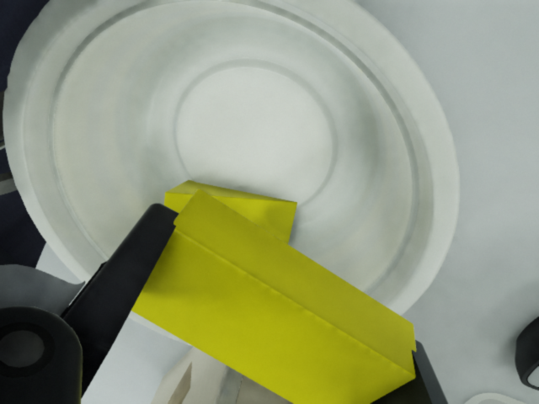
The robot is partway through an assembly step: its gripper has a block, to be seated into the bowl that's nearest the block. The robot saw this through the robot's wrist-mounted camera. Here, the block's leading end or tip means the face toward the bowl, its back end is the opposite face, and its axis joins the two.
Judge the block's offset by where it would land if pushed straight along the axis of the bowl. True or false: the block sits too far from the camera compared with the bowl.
False

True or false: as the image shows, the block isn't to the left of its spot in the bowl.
True

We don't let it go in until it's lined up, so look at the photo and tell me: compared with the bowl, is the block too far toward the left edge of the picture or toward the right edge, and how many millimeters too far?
Toward the right edge, 25 mm

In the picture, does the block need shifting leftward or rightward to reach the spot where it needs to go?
It needs shifting leftward.
